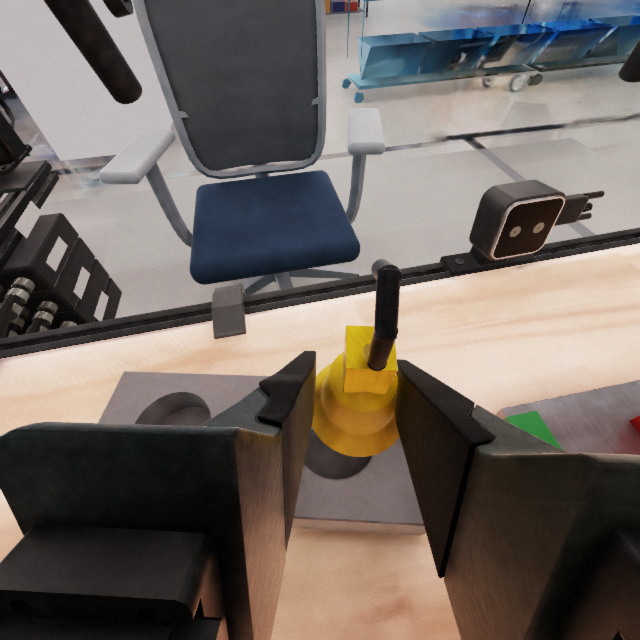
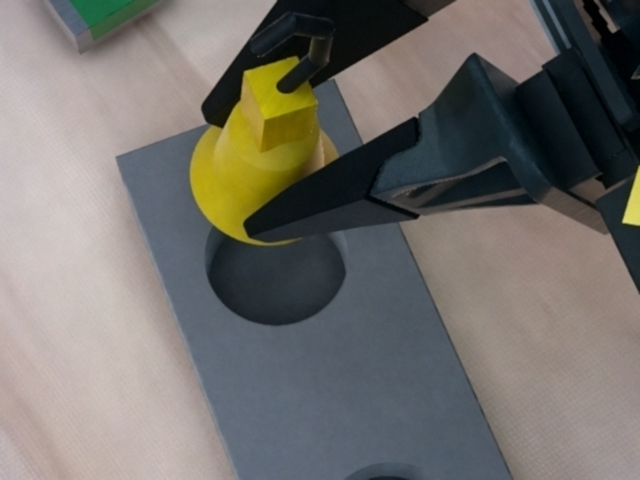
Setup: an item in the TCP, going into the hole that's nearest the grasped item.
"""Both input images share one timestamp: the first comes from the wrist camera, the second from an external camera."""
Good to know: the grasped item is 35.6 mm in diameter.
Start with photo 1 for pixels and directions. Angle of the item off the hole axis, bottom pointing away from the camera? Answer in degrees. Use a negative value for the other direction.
6
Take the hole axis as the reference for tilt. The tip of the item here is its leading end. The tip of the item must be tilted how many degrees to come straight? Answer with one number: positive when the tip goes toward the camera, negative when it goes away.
+6°
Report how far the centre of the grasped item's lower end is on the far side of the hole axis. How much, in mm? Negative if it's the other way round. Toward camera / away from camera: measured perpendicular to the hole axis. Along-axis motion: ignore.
-0.5
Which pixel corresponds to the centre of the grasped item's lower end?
(356, 403)
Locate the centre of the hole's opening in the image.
(335, 435)
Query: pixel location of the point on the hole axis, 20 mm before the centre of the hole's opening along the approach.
(335, 418)
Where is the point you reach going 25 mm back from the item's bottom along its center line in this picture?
(363, 375)
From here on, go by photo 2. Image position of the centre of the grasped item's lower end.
(266, 174)
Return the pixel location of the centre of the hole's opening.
(276, 256)
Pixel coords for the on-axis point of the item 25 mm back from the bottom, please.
(274, 126)
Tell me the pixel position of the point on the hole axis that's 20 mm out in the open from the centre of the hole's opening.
(274, 229)
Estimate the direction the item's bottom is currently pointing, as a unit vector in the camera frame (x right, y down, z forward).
[-0.10, 0.38, 0.92]
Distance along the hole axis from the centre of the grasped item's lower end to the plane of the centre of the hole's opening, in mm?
37.8 mm
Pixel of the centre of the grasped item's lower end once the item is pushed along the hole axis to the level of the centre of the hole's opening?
(270, 230)
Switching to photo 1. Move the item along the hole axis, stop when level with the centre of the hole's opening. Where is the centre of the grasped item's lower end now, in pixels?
(351, 438)
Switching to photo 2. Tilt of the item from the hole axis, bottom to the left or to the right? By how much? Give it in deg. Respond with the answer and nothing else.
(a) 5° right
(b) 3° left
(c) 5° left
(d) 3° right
c
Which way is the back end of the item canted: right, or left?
It's canted right.
